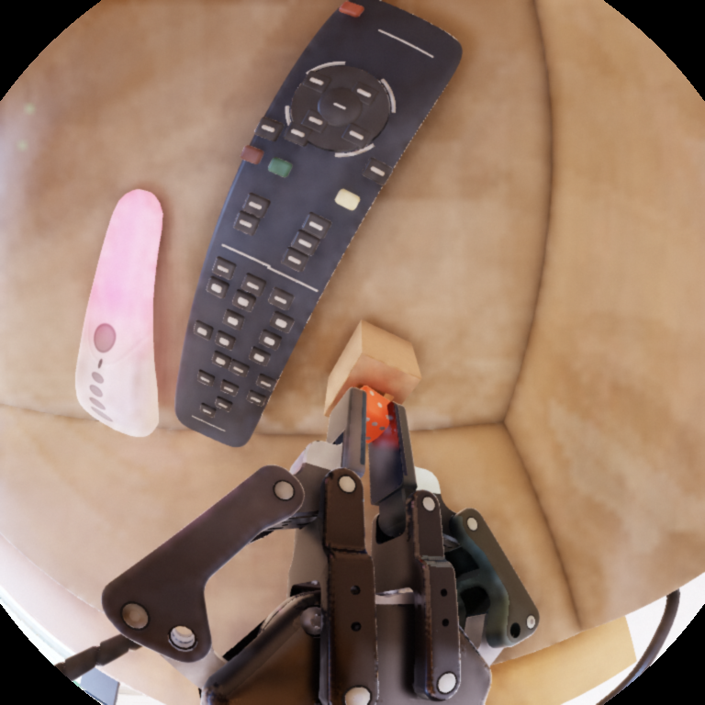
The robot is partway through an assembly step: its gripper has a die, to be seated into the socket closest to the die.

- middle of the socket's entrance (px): [367, 403]
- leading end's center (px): [366, 401]
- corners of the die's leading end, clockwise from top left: [341, 403], [365, 383], [391, 400], [367, 418]
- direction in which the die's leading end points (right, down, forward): [0.01, -0.58, 0.82]
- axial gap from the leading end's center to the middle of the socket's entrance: 1 mm
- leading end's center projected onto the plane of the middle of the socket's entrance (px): [366, 400]
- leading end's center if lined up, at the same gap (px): [367, 405]
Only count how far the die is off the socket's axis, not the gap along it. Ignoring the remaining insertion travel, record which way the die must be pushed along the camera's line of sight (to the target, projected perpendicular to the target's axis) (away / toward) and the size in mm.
Away, 2 mm
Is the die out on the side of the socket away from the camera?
No
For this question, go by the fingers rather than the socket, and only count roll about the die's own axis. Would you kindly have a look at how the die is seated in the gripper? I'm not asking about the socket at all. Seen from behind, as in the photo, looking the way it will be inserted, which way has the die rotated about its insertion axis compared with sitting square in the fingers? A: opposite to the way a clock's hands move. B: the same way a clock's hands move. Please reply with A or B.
B
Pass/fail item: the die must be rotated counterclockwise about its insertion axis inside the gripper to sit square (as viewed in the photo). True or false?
True
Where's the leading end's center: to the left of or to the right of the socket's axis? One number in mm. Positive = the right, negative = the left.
0
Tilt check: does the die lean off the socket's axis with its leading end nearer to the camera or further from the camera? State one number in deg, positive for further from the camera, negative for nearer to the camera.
-3
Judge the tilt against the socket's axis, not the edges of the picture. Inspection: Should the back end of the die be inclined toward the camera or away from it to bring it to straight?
The back end should be inclined 3° toward the camera.
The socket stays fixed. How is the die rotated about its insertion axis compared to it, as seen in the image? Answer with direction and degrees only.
clockwise 14 degrees
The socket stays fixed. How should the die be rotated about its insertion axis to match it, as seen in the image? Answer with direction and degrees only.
counterclockwise 14 degrees
